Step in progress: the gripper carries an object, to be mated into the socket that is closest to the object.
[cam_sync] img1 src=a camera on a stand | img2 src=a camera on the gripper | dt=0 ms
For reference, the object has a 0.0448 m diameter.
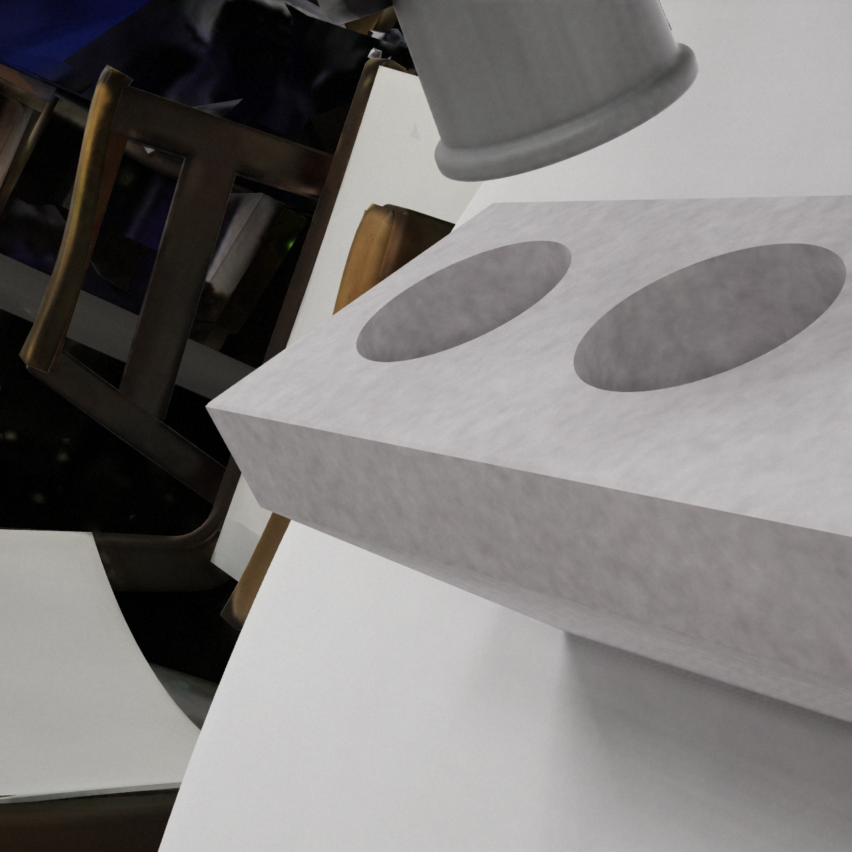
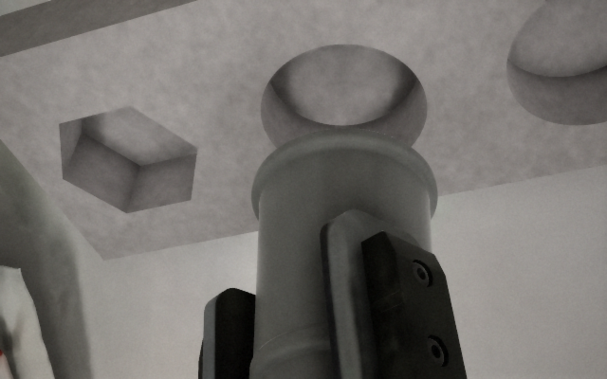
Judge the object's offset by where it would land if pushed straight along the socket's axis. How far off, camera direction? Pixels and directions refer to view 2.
9.9 mm too close to the camera.
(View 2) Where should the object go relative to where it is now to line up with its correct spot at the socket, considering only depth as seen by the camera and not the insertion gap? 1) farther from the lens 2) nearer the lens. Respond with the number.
1
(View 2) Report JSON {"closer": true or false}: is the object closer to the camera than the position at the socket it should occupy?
{"closer": true}
